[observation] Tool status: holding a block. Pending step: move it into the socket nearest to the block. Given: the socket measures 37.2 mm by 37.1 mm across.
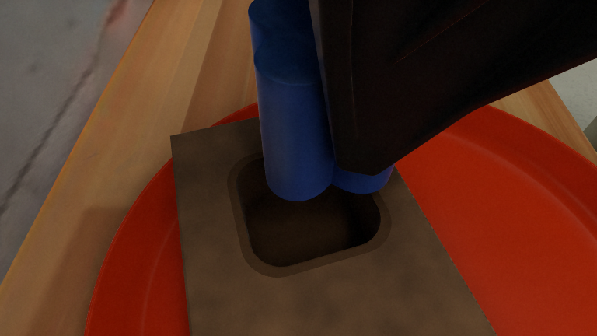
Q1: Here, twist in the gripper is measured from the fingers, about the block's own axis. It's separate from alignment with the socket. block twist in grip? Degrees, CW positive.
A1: +6°
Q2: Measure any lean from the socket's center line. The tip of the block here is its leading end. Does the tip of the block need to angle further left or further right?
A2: Further right
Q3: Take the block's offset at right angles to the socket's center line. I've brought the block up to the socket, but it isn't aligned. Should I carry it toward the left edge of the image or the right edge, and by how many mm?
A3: The left edge, 5 mm
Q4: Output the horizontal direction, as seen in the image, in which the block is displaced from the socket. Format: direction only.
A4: right
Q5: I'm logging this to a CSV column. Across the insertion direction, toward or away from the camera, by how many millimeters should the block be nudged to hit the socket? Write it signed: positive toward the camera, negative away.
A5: 15
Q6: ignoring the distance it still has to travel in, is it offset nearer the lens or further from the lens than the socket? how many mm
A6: further from the lens, 15 mm
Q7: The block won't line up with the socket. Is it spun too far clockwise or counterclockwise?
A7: It's spun 9° too far clockwise.
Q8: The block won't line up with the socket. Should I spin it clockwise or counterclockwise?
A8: Spin it 9° counterclockwise.
